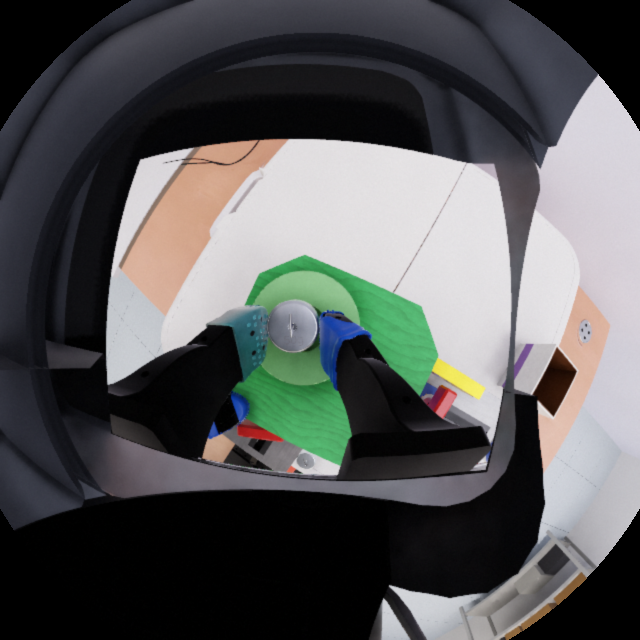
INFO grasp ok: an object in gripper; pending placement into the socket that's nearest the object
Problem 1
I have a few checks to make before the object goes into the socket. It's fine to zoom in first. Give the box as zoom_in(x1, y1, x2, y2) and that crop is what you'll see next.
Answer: zoom_in(270, 260, 380, 370)
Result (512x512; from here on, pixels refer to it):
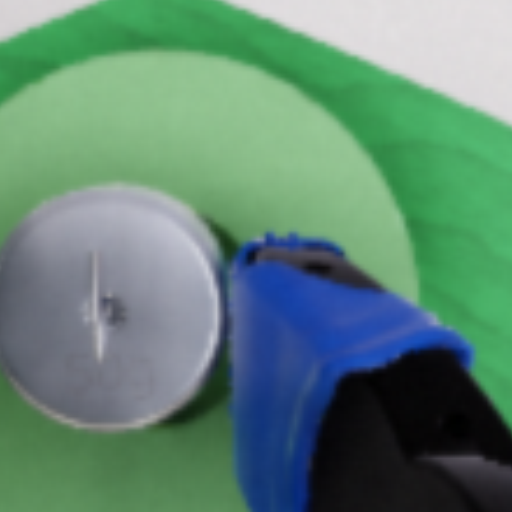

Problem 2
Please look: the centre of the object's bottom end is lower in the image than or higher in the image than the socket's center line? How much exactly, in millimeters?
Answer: higher, 1.4 mm

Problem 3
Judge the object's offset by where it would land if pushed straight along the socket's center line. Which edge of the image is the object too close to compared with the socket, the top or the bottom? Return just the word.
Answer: top

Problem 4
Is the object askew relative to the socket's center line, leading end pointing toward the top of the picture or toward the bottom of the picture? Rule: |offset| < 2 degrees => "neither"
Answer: up
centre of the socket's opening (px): (145, 313)
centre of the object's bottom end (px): (119, 294)
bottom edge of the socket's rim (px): (144, 430)
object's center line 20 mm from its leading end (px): (97, 320)
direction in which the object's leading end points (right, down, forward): [0.01, -0.11, 0.99]

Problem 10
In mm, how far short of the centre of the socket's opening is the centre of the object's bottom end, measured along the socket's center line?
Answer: Unclear when looking along the axis: about 11 to 27 mm. A look from the side would help.
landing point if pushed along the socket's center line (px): (151, 302)
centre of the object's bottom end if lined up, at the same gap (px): (112, 307)
